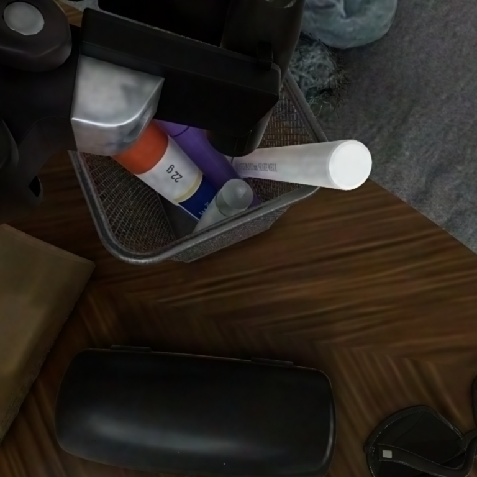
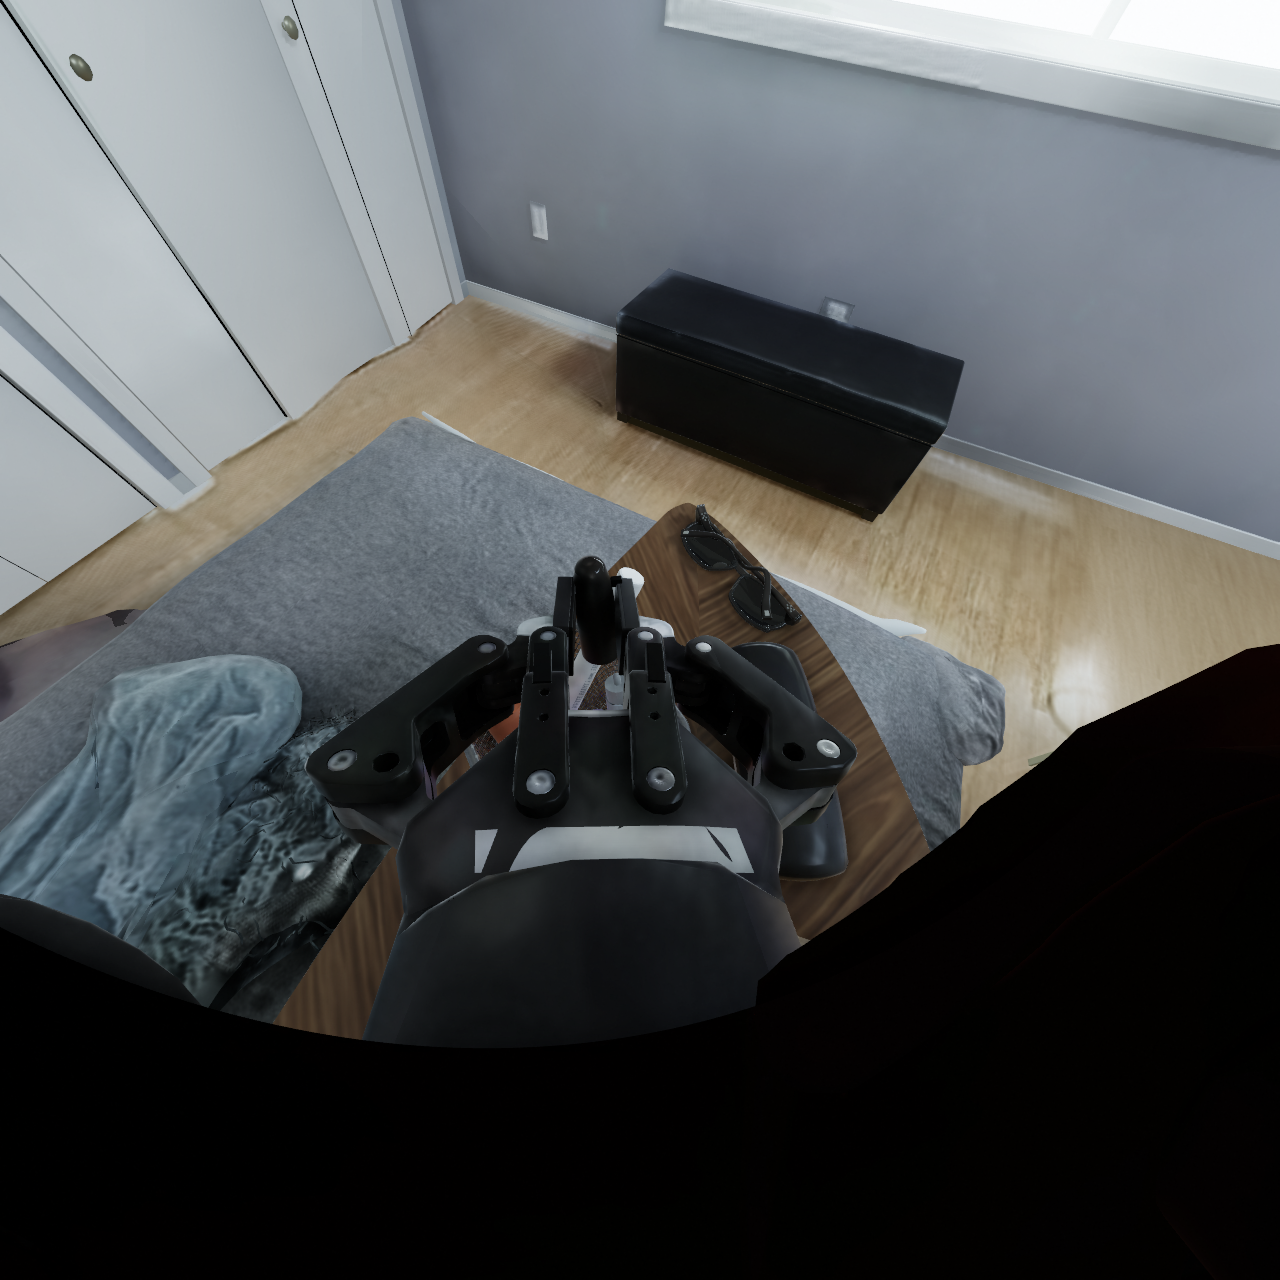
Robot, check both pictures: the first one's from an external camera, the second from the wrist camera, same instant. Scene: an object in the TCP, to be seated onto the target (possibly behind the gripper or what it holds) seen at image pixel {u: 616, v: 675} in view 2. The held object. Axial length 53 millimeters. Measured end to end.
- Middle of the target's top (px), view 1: (241, 187)
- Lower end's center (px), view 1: (233, 131)
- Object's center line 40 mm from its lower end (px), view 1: (262, 26)
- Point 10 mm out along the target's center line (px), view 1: (240, 177)
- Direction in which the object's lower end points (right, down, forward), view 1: [-0.17, 0.24, 0.96]
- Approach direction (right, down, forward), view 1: [0.03, 0.23, 0.97]
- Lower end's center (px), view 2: (601, 649)
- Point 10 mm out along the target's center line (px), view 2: (615, 666)
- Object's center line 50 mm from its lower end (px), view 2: (590, 566)
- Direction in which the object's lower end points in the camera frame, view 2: [0.02, 0.66, 0.75]
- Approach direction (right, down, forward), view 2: [-0.01, 0.50, 0.87]
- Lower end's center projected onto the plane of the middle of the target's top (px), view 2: (605, 679)
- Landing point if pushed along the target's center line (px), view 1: (237, 173)

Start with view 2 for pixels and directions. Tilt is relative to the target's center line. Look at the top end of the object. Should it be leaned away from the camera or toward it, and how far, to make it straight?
Toward the camera, 11 degrees

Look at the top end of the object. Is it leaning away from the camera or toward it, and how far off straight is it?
Away from the camera, 11 degrees

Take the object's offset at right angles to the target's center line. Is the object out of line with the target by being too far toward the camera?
Yes
